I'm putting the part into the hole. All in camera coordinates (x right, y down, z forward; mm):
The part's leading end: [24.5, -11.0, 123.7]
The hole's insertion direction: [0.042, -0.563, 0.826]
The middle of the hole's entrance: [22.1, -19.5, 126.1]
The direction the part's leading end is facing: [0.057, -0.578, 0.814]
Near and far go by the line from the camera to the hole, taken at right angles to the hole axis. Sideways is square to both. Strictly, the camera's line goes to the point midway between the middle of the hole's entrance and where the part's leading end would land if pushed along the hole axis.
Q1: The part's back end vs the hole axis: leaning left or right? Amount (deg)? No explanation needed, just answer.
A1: 1.2° left
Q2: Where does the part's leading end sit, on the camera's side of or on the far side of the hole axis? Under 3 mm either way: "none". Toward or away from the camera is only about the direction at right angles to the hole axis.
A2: far side
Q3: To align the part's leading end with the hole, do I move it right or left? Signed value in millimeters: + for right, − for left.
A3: -1
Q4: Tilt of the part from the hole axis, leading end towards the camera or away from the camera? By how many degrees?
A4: 0.8° towards
